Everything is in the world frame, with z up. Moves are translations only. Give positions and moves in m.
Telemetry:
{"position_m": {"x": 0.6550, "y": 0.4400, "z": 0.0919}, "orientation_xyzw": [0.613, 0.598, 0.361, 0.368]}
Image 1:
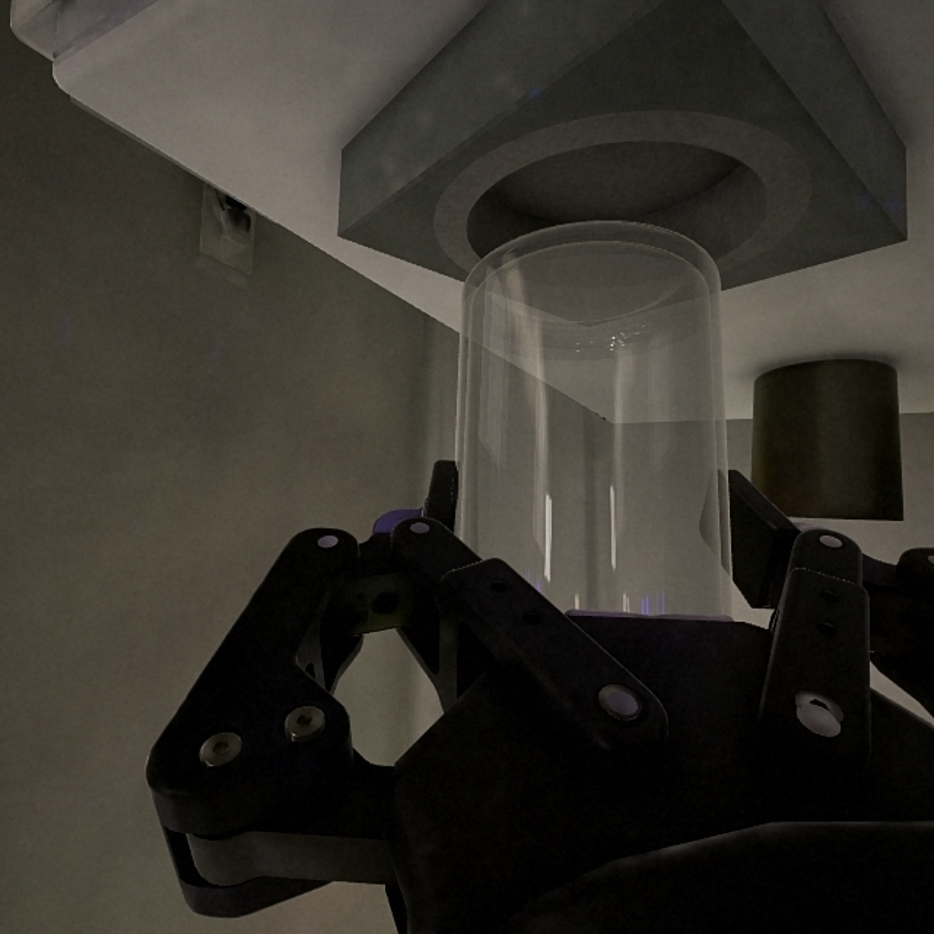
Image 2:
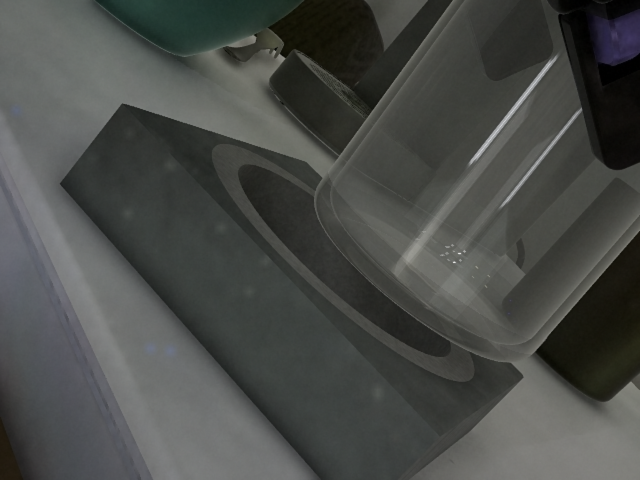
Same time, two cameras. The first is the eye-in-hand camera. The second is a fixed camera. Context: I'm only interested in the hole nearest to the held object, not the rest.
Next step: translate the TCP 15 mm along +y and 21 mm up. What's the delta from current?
{"x": 0.0000, "y": 0.0150, "z": 0.0210}
